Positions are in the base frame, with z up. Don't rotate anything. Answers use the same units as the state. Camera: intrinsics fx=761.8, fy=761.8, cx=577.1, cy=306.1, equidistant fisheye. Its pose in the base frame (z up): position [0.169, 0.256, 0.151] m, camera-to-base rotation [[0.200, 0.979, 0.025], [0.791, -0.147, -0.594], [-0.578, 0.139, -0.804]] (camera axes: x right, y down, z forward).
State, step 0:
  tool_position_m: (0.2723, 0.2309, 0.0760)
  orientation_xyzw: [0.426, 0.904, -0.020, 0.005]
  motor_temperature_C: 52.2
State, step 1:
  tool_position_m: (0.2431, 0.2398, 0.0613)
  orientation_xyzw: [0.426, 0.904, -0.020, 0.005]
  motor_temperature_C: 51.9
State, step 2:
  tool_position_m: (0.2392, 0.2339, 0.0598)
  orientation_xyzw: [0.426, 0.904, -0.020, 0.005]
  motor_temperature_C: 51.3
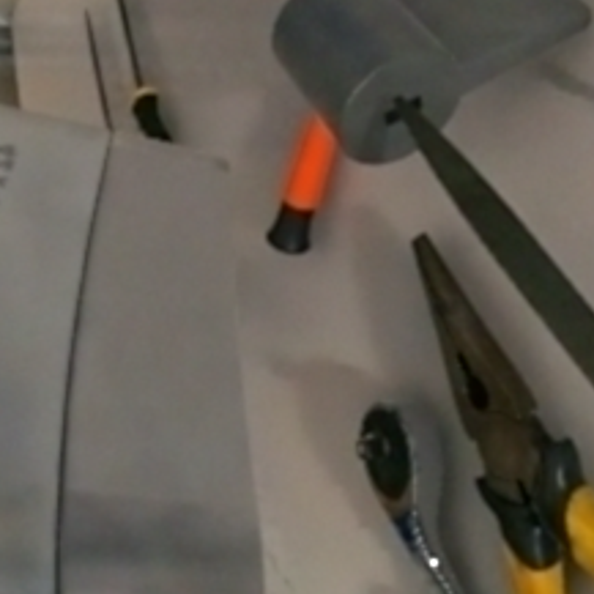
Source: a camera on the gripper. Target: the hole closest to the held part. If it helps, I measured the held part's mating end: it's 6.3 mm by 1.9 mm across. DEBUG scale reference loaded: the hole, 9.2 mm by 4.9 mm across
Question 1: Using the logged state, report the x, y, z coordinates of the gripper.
(0.2392, 0.2339, 0.0598)

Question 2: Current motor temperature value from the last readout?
51.3 C

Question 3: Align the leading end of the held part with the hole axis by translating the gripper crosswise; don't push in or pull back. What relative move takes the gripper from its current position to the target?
(0.0033, -0.0047, -0.0079)

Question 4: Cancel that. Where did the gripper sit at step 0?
(0.2723, 0.2309, 0.0760)
